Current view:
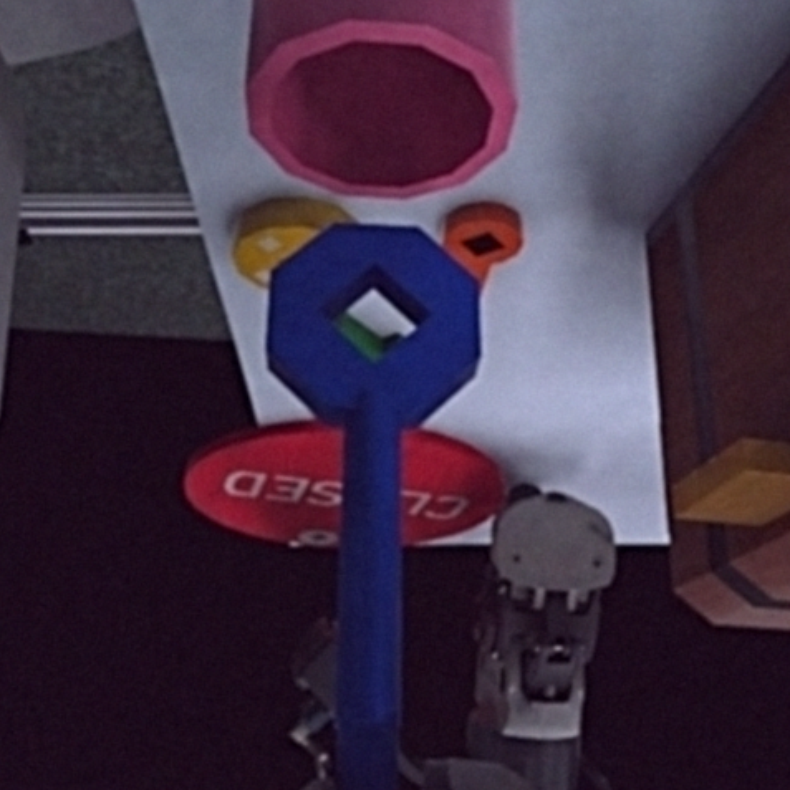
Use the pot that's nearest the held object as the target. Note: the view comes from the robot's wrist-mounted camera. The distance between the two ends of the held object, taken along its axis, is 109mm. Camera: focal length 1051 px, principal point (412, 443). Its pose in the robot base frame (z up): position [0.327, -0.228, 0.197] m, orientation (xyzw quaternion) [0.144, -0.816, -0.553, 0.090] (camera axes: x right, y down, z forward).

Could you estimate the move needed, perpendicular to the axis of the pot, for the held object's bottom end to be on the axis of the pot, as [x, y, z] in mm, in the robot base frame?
[0.9, -3.9, 0.0]

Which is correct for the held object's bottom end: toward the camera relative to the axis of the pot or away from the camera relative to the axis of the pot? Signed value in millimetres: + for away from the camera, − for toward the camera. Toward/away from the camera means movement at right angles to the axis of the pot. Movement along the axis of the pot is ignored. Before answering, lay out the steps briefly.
Leading end at (375, 236), pot at (380, 121)
Gap along the axis ≈ 20.9 mm
Pushed straight in, it lands at (378, 135)
Its miss has a component of 15.0 px away from the camera
Scale that way ≈ 3.72 px/mm
Offset = 15.0 / 3.72 = 4.0 mm
Answer: +4.0

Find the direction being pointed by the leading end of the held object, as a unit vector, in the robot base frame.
[0.00, 0.03, -1.00]

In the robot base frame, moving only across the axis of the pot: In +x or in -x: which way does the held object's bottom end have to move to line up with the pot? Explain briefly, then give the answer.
Move right ≈ 0.3 mm, along [-0.96, -0.29, 0.00]
Move away from the camera ≈ -4.0 mm, along [-0.29, 0.96, 0.00]
x: 0.3 × -0.96 + -4.0 × -0.29 = 0.9 mm
Answer: +x

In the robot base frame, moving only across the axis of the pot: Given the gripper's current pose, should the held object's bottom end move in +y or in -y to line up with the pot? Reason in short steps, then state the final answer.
Move right ≈ 0.3 mm, along [-0.96, -0.29, 0.00]
Move away from the camera ≈ -4.0 mm, along [-0.29, 0.96, 0.00]
y: 0.3 × -0.29 + -4.0 × 0.96 = -3.9 mm
Answer: -y

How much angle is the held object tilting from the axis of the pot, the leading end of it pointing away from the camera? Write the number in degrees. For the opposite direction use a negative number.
+2

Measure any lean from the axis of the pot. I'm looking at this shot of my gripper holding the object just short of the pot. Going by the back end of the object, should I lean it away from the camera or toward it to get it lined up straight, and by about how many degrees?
Away from the camera, 2°

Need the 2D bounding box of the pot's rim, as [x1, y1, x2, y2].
[268, 39, 492, 187]

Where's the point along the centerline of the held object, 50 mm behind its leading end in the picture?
(370, 515)

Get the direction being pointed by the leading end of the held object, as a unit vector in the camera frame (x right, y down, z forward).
[0.00, -0.92, 0.40]

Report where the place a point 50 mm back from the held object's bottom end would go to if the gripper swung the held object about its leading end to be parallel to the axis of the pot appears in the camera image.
(367, 519)

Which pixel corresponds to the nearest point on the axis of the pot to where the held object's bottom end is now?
(377, 223)
